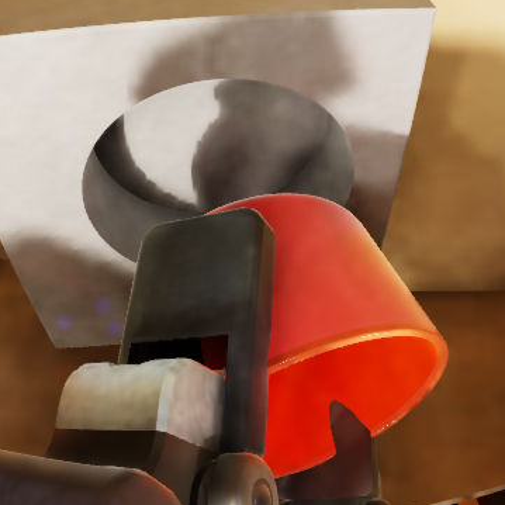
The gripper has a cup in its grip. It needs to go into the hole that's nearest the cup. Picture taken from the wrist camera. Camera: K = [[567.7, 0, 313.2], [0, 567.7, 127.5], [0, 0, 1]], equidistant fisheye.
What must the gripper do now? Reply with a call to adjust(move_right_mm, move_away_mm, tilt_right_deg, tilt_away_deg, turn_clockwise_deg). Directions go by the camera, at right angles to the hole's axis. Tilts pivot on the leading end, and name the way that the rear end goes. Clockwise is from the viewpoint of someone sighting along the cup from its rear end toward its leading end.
adjust(-2.8, -15.8, -9, 1, 0)
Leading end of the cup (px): [249, 276]
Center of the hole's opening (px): [220, 194]
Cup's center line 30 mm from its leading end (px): [303, 397]
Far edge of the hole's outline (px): [236, 275]
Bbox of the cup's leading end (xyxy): [134, 189, 354, 343]
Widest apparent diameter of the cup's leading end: 231 px
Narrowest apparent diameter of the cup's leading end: 139 px
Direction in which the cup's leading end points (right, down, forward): [-0.39, -0.57, 0.72]
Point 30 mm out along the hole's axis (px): [243, 322]
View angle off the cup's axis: 54 deg
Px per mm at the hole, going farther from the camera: 3.5
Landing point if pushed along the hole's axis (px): [242, 241]
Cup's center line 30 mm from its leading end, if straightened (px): [277, 406]
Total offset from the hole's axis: 16.1 mm
